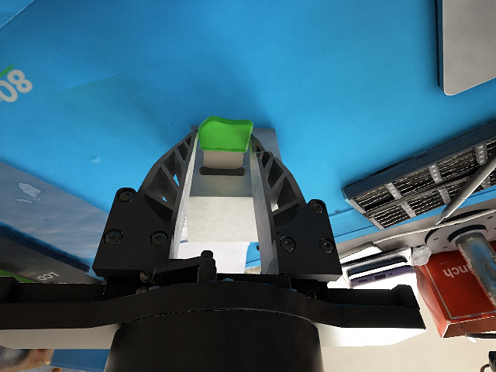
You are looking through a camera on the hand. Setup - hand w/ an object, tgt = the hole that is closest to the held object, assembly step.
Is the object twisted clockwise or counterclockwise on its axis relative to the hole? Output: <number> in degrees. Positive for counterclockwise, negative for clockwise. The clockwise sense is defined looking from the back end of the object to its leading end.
-1
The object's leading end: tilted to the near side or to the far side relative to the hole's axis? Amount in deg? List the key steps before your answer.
Leading end at x=222, y=168
30 mm back along its center line: x=224, y=140
If it were straight, that would be at x=224, y=132
The difference has a component of 7.1 px to the near side
At about 1.08 px/mm, that's 7.1 / 1.08 = 6.6 mm
Its back end leans asin(6.6 / 30) = 13° that way, so its leading end points to the far side
So: far side, 13°
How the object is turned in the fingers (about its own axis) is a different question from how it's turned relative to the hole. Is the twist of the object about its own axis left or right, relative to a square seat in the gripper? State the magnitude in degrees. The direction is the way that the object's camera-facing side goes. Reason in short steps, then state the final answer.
Across its leading end, its midline runs from x=207, y=168 to x=237, y=169
Square in the fingers, that would run from x=207, y=168 to x=237, y=169
So it's rolled about 0°
So: 0°
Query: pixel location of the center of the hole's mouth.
x=222, y=171
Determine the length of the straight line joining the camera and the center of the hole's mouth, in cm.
19.3 cm
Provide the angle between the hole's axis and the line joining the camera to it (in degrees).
45°
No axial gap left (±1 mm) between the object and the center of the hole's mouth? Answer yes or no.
yes
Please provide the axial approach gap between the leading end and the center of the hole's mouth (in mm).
0.5 mm
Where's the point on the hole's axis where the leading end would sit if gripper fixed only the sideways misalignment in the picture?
x=222, y=170
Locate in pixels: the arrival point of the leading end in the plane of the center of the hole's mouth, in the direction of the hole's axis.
x=222, y=169
